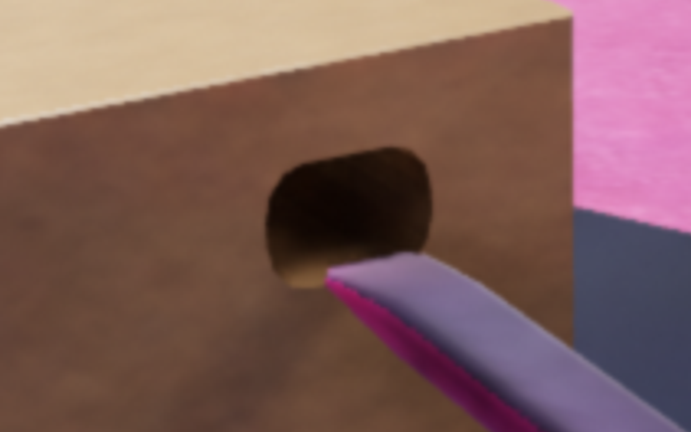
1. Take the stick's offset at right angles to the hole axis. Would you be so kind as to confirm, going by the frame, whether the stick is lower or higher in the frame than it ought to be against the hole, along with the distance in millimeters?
Lower, 1.9 mm
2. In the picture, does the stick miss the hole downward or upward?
It misses downward in the picture.
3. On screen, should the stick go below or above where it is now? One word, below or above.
above
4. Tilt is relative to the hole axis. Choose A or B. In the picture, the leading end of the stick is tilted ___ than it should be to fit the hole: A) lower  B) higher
B
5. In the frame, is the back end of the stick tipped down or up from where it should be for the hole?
down
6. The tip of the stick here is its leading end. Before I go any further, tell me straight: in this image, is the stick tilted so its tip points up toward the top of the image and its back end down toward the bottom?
Yes
